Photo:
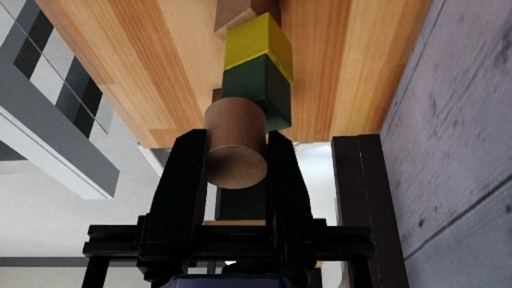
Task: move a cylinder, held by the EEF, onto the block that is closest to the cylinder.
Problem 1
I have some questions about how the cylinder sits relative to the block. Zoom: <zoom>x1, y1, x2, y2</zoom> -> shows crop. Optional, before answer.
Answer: <zoom>180, 60, 380, 260</zoom>
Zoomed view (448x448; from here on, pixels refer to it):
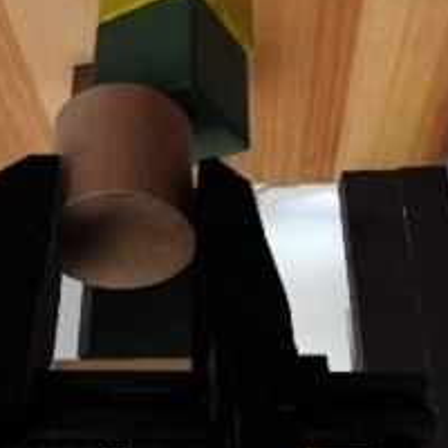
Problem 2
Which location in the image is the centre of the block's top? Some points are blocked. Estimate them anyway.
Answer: (170, 138)
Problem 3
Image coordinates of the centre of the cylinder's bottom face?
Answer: (122, 135)
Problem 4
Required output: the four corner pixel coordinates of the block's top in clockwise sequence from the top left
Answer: (83, 123), (192, 85), (253, 153), (153, 182)
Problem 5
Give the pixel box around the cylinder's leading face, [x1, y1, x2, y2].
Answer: [53, 82, 191, 181]
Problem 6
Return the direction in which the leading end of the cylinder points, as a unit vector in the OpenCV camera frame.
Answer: [-0.02, -0.74, 0.67]
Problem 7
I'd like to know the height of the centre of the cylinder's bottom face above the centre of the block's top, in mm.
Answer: 4.7 mm
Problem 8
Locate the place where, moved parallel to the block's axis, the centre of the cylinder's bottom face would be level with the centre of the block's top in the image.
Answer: (123, 116)
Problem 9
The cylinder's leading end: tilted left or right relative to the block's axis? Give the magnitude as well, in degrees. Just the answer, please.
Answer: left, 2°
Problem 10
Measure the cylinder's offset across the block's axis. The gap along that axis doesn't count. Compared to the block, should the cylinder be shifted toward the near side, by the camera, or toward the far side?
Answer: Toward the far side, 7.4 mm.
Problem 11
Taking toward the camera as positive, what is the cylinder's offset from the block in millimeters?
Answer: 7.4 mm
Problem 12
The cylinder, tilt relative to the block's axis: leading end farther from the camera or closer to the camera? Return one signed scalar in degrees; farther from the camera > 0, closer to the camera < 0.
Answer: 12
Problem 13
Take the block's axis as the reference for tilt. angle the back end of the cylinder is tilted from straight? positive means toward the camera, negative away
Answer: +12°
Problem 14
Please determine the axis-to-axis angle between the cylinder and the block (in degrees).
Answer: 12°
